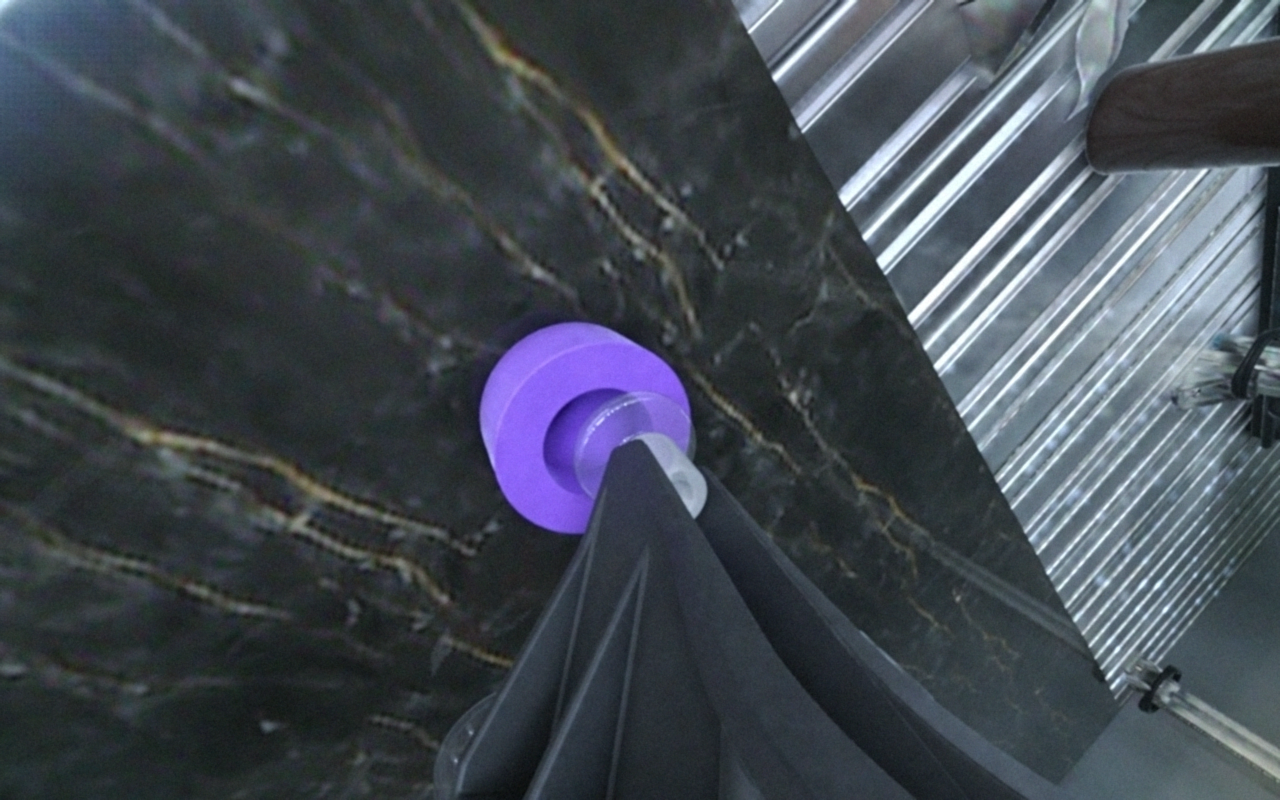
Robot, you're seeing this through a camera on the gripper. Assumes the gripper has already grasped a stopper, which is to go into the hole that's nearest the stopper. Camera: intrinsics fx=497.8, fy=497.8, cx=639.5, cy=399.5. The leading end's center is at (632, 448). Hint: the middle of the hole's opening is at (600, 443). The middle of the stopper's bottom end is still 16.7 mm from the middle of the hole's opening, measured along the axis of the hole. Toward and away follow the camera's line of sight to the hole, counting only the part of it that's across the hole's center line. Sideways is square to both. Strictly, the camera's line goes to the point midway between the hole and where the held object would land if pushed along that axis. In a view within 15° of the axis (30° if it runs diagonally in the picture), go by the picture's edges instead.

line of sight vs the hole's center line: 31°
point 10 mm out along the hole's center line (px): (611, 456)
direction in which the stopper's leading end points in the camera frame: [-0.36, -0.35, 0.86]
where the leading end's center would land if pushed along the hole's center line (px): (612, 427)

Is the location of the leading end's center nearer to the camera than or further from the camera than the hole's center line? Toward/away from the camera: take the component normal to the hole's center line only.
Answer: nearer

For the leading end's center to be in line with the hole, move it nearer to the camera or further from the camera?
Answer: further

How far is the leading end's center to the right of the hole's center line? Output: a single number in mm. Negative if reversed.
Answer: 6.5

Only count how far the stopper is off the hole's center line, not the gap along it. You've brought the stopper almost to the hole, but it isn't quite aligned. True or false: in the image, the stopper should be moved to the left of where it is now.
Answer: True

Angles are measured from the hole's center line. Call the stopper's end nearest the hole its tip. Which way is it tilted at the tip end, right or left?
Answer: right
